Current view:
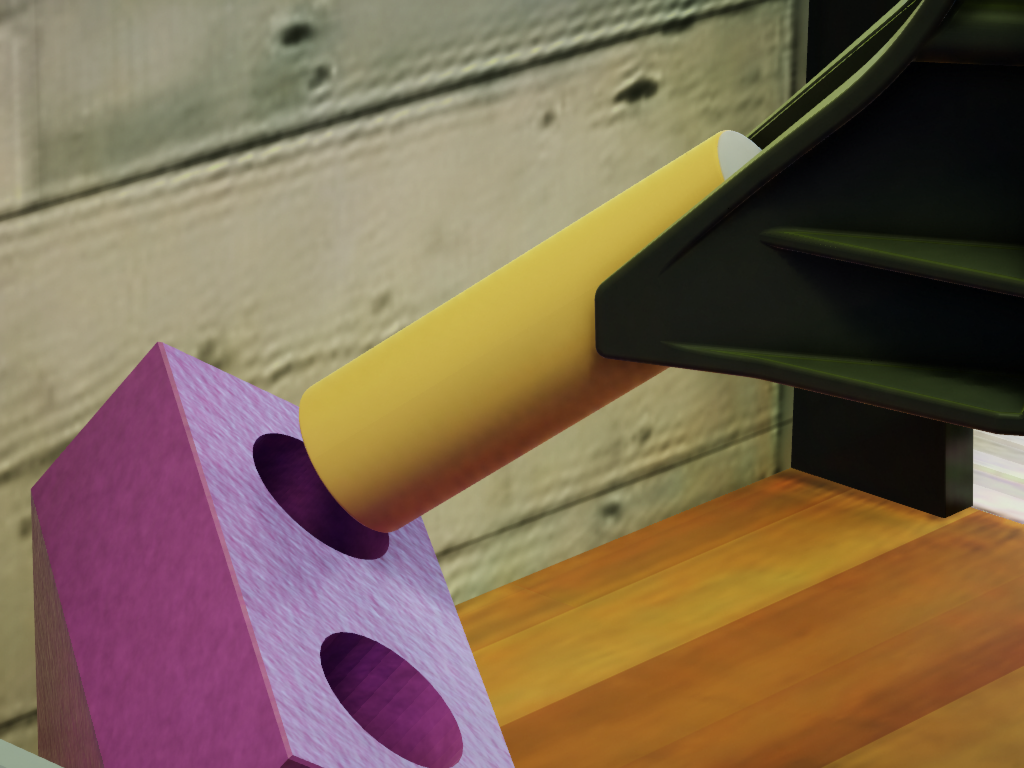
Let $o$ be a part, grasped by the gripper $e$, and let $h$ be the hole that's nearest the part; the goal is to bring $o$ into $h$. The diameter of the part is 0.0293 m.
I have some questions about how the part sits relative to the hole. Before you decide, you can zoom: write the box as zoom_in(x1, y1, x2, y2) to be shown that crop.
zoom_in(120, 60, 690, 630)
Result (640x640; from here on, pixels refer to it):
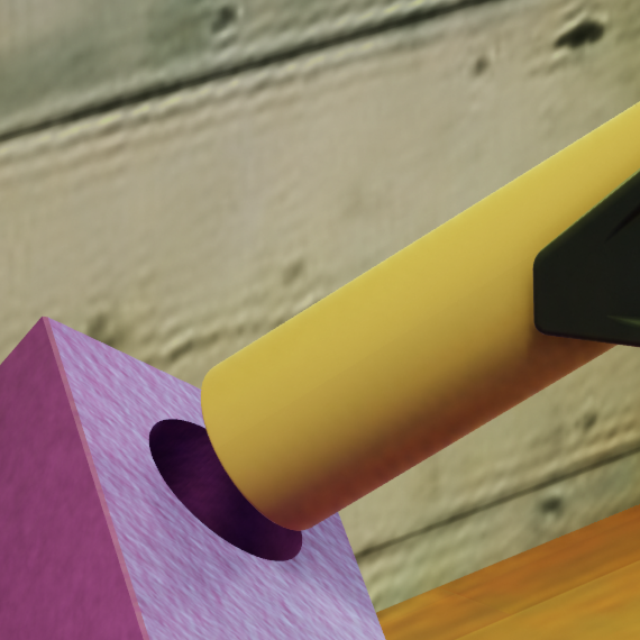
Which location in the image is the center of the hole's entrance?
(226, 489)
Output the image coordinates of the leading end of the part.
(259, 448)
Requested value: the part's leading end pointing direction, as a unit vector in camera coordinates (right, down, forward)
[-0.78, 0.47, 0.40]
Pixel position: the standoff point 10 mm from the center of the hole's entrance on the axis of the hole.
(265, 446)
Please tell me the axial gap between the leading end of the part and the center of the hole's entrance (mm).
9.7
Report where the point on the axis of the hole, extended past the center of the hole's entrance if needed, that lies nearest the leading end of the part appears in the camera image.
(264, 447)
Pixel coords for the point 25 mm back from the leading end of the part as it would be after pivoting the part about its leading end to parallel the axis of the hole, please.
(359, 338)
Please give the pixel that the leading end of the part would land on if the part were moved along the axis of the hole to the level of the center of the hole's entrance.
(221, 491)
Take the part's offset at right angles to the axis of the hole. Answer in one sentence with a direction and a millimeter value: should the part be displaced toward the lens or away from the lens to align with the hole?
It should be displaced 1.5 mm away from the lens.
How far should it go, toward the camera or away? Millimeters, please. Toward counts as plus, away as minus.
-1.5 mm
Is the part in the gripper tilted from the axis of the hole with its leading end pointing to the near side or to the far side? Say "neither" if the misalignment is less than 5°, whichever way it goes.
neither
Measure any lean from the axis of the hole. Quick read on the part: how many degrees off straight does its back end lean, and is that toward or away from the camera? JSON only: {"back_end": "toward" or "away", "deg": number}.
{"back_end": "toward", "deg": 3.5}
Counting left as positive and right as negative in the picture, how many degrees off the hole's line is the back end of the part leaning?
-14.9°
